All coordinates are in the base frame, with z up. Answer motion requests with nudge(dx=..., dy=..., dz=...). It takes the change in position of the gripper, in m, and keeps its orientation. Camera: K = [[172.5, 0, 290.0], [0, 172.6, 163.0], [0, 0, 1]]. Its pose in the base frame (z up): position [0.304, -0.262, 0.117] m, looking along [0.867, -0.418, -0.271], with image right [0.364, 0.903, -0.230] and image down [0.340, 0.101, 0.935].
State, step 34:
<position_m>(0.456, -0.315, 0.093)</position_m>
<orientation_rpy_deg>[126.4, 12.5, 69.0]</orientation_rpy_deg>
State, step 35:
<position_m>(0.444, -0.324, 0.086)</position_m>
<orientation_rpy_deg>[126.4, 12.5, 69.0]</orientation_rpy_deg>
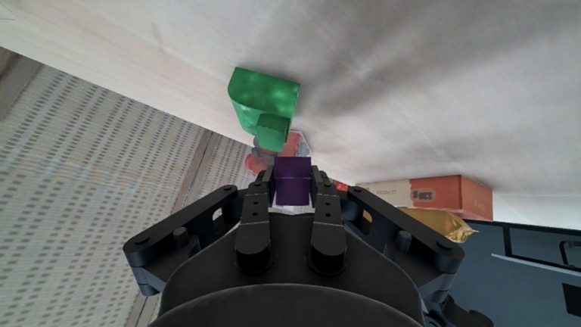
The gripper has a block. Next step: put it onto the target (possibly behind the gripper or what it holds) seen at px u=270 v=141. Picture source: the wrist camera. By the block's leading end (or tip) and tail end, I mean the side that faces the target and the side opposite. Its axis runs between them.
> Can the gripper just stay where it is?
nudge(dx=0.000, dy=0.000, dz=0.000)
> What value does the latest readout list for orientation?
[126.4, 12.5, 69.0]
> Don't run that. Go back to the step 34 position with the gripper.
nudge(dx=0.012, dy=0.009, dz=0.007)
